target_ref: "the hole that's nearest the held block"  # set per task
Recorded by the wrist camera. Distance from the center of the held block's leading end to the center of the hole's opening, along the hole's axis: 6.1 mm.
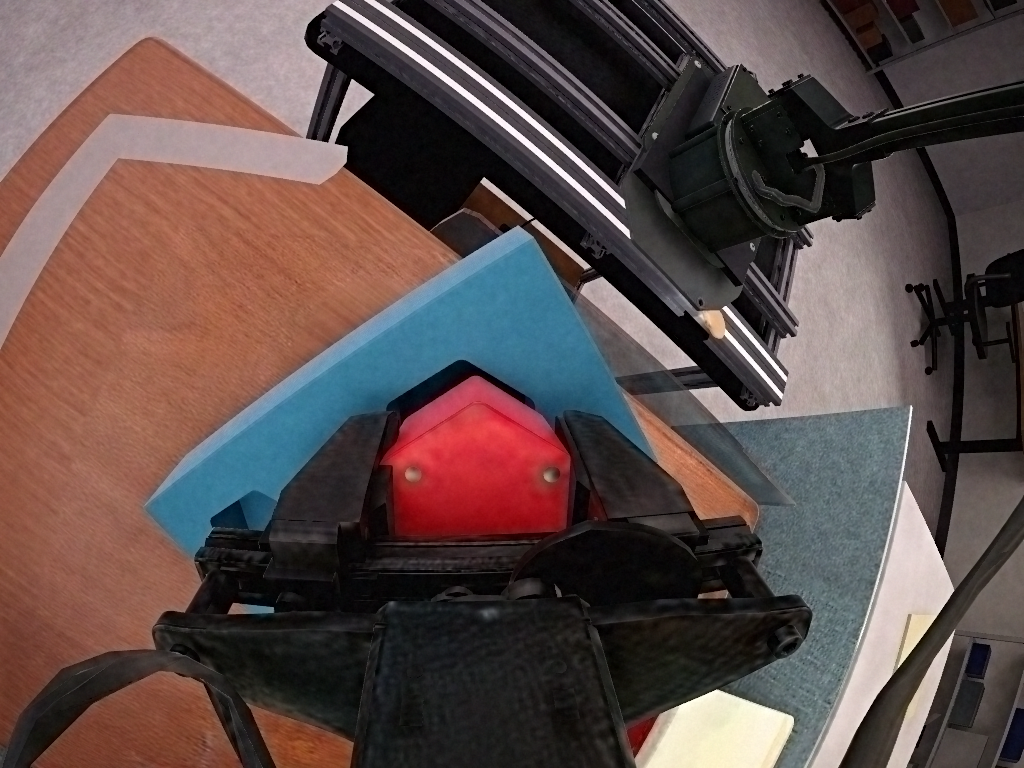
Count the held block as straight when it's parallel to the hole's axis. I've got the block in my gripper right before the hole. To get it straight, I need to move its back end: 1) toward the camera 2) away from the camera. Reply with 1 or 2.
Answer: 2

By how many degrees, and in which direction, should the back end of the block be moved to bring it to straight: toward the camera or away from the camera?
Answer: 14°, away from the camera

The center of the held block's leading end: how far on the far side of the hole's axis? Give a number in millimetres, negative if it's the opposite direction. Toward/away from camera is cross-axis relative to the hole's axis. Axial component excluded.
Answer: 2

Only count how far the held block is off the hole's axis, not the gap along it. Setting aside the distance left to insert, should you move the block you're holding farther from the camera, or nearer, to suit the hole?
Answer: Nearer

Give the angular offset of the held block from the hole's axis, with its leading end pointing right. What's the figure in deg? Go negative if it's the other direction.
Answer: 0

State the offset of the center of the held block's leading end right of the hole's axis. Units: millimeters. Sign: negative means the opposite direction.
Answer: 3

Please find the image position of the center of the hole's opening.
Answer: [463, 440]

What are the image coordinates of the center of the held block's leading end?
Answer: [477, 457]

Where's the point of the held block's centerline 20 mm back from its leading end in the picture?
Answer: [478, 481]

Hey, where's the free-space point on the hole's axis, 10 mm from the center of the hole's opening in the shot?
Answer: [464, 458]

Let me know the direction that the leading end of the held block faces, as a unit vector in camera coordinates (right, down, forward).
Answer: [-0.08, -0.14, 0.99]

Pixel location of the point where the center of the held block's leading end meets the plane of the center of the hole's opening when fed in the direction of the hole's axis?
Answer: [476, 446]

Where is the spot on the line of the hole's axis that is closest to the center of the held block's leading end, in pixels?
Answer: [463, 451]
